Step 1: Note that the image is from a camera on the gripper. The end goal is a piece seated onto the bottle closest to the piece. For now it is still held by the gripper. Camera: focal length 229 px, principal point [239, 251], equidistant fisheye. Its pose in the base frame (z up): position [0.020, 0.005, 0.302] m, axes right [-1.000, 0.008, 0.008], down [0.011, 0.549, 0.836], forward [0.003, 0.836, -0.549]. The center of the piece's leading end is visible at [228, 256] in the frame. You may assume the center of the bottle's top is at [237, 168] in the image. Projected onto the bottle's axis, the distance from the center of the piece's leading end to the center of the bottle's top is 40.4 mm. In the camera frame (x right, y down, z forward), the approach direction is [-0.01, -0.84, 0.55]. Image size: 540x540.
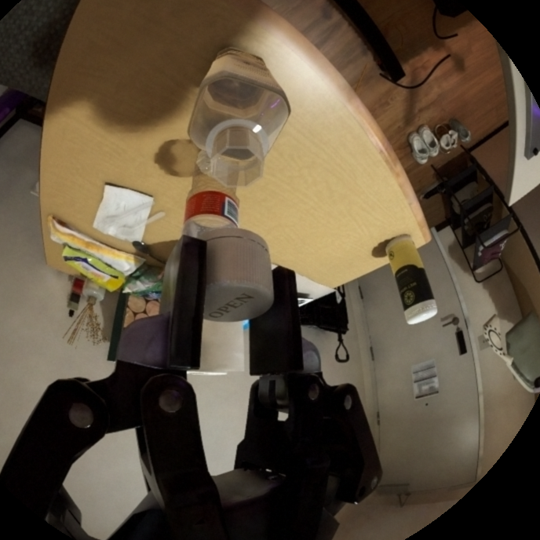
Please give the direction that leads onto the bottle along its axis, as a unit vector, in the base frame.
[0.00, 0.00, -1.00]
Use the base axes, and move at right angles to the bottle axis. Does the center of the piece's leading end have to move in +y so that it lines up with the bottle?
No
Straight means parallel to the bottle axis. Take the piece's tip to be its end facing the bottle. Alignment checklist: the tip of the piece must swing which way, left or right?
right
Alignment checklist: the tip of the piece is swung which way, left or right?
left
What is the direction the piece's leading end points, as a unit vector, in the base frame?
[0.05, 0.10, -0.99]
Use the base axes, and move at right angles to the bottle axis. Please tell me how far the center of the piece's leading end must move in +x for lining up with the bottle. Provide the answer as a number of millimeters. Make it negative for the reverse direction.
-3.8
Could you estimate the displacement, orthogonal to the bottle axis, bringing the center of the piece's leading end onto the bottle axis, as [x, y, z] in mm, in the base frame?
[-3.8, -10.7, 0.0]
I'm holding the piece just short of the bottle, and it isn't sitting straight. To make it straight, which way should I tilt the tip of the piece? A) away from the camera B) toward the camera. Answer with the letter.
B
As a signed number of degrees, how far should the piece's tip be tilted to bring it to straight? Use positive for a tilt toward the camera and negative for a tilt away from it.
+5.7°
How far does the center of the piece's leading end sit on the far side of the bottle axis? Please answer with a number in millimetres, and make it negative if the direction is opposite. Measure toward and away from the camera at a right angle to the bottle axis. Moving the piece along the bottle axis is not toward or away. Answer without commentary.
10.8
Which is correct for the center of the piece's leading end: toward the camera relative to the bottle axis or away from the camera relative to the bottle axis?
Away
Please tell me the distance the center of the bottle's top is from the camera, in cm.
10.7 cm
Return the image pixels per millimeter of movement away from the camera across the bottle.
1.7
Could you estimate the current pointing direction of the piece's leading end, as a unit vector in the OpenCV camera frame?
[-0.06, -0.78, 0.63]
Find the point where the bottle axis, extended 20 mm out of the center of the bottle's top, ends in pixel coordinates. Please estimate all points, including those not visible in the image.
[237, 197]
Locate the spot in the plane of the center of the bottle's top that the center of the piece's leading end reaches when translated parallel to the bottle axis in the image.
[230, 185]
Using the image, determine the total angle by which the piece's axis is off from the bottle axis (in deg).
6.2
